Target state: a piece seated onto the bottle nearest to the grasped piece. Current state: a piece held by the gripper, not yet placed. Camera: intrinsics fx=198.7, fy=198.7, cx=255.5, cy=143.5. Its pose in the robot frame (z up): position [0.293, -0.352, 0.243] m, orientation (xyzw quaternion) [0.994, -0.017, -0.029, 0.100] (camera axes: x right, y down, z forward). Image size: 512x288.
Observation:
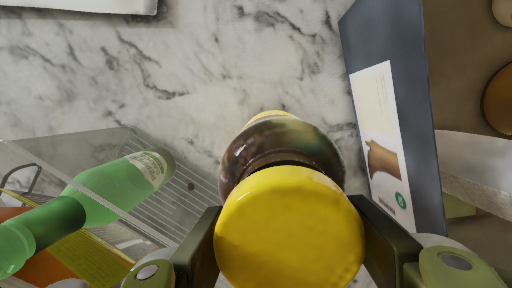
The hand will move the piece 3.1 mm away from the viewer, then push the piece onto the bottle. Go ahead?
No. That move goes the wrong way. Tilt the piece's tail end 4 deg toward the viewer, pivoting on its leading end. Move the piece 3.1 mm toward the viewer. Then push it straight on.

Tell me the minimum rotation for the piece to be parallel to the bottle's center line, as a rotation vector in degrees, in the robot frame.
[-4, 0, 0]

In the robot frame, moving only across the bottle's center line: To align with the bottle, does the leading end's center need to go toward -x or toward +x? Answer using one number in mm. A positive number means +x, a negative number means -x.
0.5

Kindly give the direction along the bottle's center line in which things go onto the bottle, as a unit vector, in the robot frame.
[0.00, 0.00, -1.00]

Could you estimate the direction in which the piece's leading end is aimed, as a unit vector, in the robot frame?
[0.00, 0.06, -1.00]
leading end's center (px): [285, 225]
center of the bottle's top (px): [284, 211]
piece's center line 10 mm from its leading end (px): [287, 243]
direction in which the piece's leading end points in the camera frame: [0.05, -0.26, 0.96]
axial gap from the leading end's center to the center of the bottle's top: 6.5 mm
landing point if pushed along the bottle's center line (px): [283, 217]
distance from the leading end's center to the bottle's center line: 3.3 mm
